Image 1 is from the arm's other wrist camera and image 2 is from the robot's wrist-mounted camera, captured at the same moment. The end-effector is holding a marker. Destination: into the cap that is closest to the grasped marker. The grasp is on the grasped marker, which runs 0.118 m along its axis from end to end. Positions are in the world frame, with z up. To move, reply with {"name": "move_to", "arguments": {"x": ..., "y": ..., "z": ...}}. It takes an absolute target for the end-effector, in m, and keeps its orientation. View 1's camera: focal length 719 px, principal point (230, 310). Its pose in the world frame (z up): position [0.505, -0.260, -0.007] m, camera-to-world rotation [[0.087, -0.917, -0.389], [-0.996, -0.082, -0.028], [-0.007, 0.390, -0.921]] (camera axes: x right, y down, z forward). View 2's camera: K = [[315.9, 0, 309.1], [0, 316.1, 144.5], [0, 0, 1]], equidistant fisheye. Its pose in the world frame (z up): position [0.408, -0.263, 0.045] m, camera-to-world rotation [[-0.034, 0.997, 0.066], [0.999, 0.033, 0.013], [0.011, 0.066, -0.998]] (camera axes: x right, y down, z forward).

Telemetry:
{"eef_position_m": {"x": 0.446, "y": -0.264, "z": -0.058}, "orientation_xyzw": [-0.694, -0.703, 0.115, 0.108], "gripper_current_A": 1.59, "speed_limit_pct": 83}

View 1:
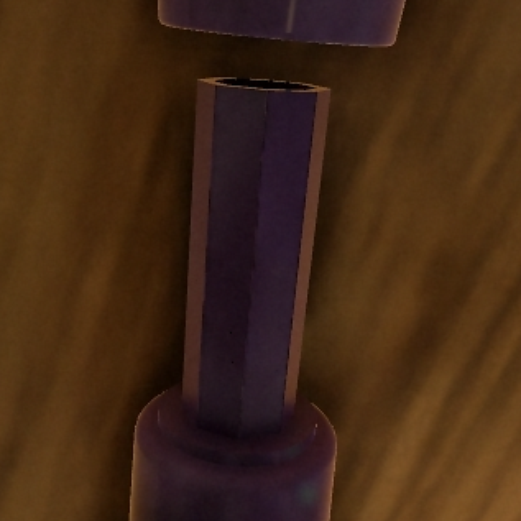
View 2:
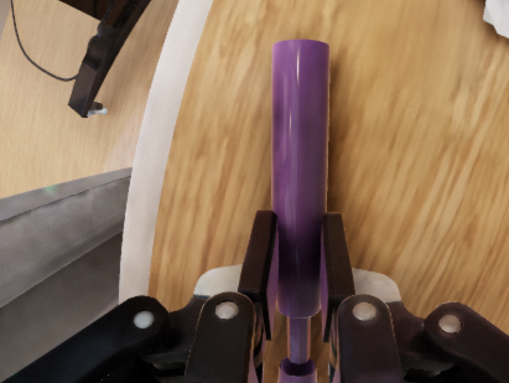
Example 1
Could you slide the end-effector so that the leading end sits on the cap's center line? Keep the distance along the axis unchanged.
{"name": "move_to", "arguments": {"x": 0.446, "y": -0.264, "z": -0.056}}
